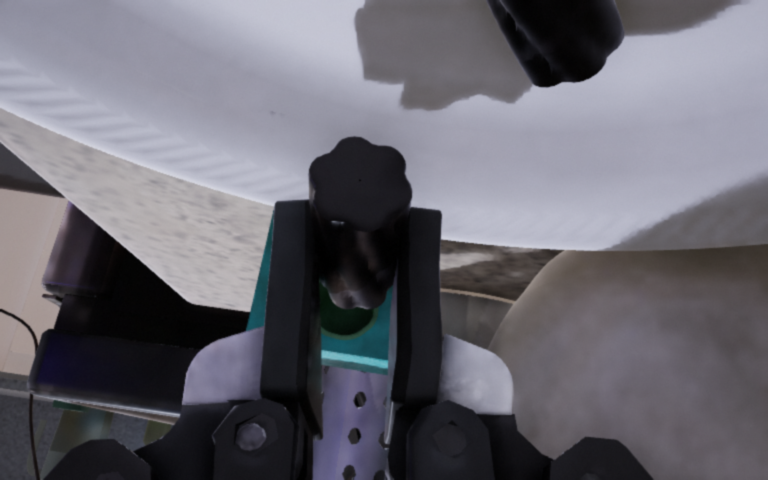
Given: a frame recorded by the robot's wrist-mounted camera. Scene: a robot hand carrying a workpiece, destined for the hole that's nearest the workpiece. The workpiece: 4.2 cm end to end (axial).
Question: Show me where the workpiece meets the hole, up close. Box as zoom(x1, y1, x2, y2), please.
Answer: zoom(190, 70, 480, 360)
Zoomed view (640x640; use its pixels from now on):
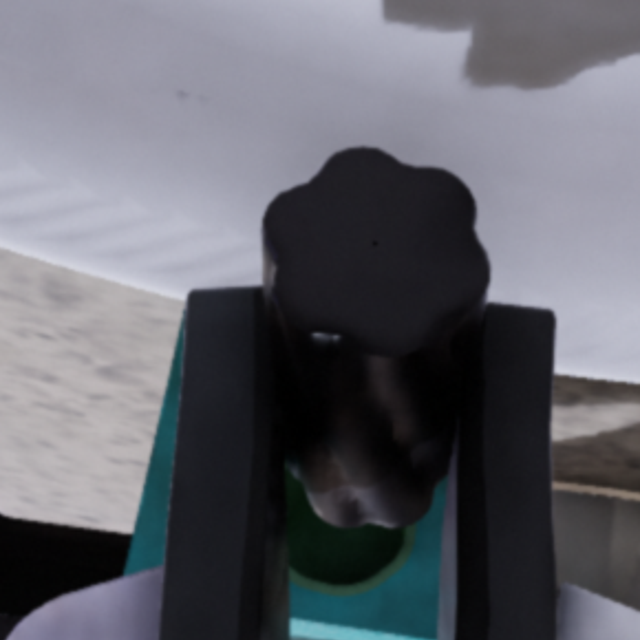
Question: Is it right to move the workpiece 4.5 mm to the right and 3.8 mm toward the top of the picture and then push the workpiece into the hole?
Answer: No. That move goes the wrong way. Tilt the workpiece's tail end 4 deg toward the bottom of the picture, pivoting on its leading end. Shift the workpiece 4.5 mm to the left and 3.8 mm toward the top of the picture. Then push it straight in.
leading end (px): [368, 456]
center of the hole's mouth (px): [337, 515]
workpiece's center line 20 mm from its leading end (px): [366, 371]
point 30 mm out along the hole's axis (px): [325, 442]
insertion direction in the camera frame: [-0.02, 0.34, 0.94]
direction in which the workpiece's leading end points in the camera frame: [-0.03, 0.40, 0.92]
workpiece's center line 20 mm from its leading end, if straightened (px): [363, 386]
